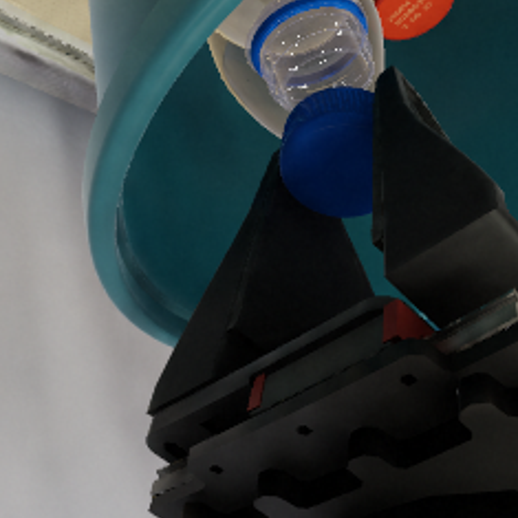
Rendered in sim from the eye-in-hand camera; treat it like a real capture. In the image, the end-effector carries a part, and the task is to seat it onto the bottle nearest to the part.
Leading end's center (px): (345,139)
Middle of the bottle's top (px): (327,84)
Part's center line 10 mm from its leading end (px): (343,164)
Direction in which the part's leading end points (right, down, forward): [0.00, -0.56, 0.83]
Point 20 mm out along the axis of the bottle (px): (356,149)
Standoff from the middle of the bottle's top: 11 mm
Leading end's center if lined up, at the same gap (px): (343,120)
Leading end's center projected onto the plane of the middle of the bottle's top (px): (330,104)
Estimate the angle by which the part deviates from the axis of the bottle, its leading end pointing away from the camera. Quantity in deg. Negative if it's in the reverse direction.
26
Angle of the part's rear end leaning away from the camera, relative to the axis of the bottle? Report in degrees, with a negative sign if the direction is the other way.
-26
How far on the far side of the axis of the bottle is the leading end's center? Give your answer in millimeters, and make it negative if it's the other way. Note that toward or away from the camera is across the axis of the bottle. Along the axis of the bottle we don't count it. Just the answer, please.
8
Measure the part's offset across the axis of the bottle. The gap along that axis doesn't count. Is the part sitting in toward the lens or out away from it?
out
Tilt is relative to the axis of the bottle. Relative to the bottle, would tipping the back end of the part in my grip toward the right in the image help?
Yes
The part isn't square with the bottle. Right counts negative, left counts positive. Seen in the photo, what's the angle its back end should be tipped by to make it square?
-16°
